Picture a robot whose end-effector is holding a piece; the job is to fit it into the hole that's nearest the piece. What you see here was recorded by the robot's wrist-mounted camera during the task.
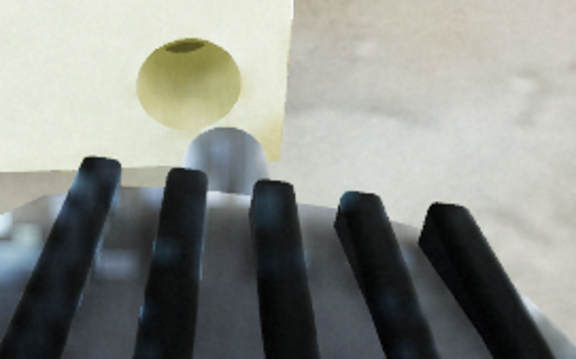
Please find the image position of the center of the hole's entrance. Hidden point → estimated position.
(188, 86)

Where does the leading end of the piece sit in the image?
(224, 164)

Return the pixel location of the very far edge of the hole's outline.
(194, 129)

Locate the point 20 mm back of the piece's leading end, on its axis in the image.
(222, 229)

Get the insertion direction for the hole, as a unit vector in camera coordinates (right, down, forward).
[-0.03, -0.65, 0.76]

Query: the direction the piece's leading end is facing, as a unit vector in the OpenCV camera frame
[0.08, -0.45, 0.89]

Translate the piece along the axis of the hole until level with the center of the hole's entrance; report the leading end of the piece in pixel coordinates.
(218, 123)

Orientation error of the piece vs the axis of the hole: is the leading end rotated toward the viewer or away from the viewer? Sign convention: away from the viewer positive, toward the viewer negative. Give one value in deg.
14

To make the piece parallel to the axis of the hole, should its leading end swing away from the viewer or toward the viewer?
Toward

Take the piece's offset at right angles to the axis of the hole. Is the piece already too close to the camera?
No

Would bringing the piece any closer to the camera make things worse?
No
